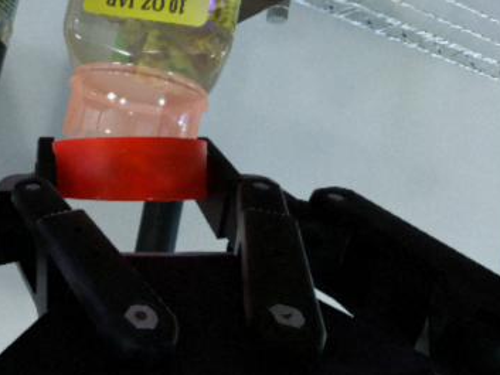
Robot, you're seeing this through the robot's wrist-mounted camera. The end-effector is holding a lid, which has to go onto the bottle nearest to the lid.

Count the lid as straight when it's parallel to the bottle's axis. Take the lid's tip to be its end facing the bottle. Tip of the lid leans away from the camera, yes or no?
No
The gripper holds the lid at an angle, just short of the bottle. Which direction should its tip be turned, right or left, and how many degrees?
Right, 12 degrees
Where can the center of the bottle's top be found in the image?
x=135, y=98
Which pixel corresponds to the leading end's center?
x=127, y=142
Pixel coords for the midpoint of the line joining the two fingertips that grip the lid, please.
x=120, y=157
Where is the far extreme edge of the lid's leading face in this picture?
x=125, y=147
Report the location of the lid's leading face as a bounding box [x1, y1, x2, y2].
[52, 136, 206, 147]
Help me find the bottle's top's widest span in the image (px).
143 px
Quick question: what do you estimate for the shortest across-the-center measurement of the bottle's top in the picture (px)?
35 px
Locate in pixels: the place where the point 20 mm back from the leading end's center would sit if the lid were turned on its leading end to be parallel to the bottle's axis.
x=116, y=196
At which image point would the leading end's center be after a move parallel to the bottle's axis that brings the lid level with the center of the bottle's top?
x=136, y=97
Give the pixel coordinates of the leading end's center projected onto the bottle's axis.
x=126, y=142
